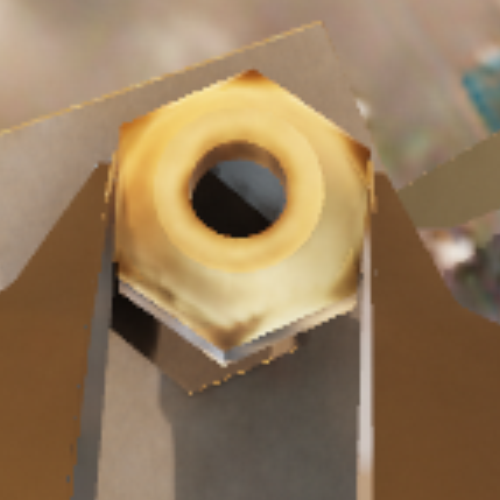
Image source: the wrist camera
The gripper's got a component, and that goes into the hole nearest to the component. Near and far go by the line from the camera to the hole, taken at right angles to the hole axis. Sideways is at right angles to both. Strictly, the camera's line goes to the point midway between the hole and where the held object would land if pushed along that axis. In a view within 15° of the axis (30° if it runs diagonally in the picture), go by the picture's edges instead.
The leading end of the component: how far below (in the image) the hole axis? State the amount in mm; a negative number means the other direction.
-0.5
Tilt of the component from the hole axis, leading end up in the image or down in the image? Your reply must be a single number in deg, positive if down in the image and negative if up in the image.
10
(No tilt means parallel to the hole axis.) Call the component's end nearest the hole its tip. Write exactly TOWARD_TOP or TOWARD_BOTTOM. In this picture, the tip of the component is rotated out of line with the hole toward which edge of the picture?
TOWARD_BOTTOM
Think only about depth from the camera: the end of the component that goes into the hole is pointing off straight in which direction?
Away from the camera
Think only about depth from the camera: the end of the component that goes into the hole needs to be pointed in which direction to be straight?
Toward the camera
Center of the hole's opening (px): x=203, y=255
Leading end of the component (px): x=238, y=229
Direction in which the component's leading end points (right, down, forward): [-0.03, 0.21, 0.98]
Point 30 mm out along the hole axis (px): x=314, y=191
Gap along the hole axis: 11.1 mm
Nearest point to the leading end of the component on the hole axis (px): x=241, y=233
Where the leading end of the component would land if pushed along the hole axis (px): x=200, y=251
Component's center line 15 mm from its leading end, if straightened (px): x=295, y=196
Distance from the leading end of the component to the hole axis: 0.5 mm
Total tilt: 21°
